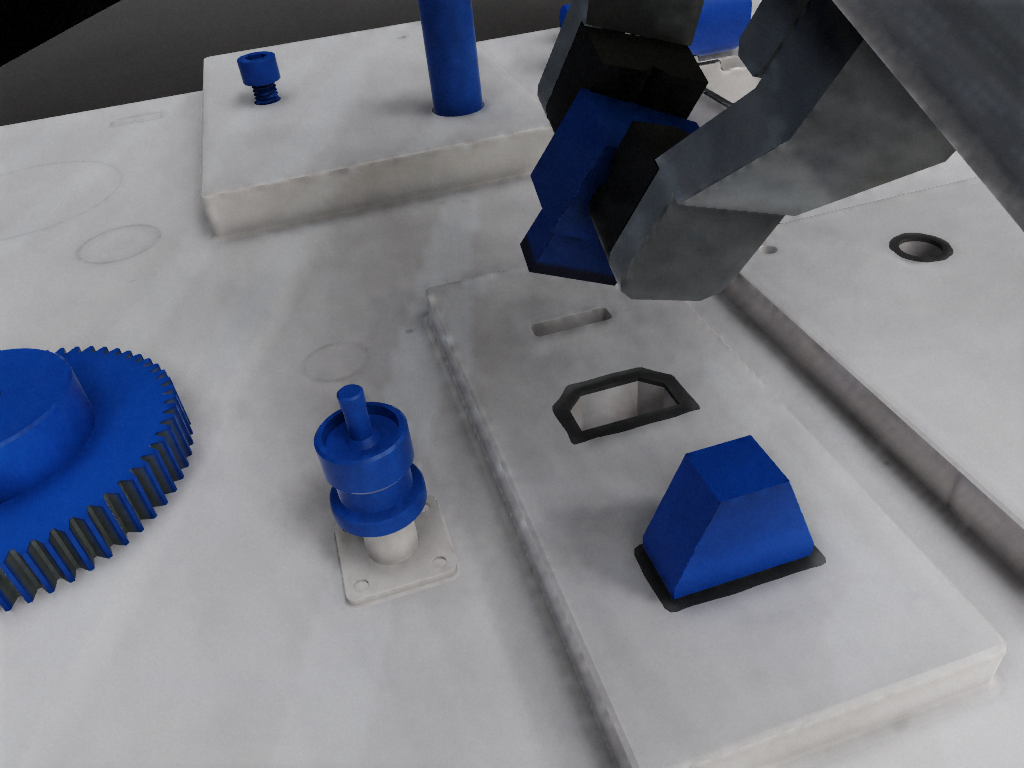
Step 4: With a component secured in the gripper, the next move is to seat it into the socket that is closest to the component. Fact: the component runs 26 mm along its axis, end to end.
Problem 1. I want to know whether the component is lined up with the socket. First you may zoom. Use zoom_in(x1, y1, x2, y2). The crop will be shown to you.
zoom_in(390, 200, 690, 500)
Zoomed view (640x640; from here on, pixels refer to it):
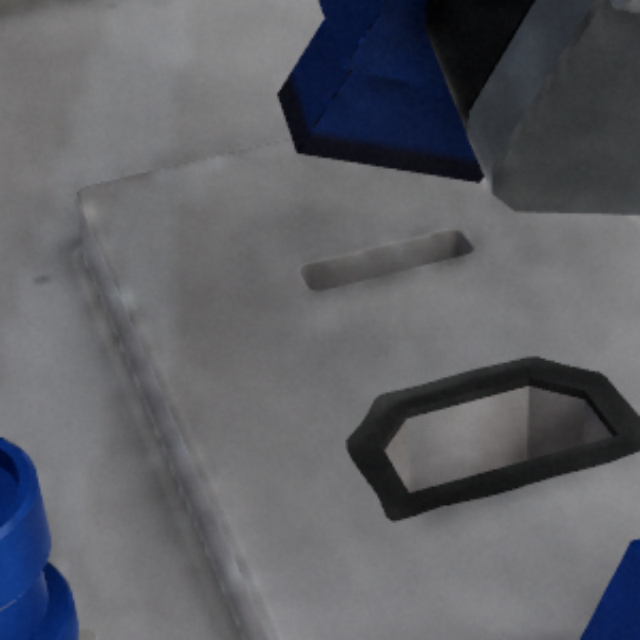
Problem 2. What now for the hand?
Tilt the component's back end 31 degrees left and 10 degrees away from the camera, pivoting on its leading end. Move the component 8.5 mm right and 4.2 mm toward the camera. Then guide it straight in.
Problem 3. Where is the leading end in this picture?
[377, 129]
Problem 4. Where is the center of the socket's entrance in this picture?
[492, 427]
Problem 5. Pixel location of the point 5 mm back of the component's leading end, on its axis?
[409, 82]
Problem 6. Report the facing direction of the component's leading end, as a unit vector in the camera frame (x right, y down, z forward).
[-0.43, 0.58, 0.69]
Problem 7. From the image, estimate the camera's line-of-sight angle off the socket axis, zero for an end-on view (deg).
50
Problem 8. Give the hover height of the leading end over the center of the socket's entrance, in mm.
26.3
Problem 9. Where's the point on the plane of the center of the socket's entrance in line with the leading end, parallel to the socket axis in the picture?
[390, 398]
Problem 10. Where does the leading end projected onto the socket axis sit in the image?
[491, 152]
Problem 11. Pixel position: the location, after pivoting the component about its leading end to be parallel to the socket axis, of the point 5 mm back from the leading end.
[374, 70]
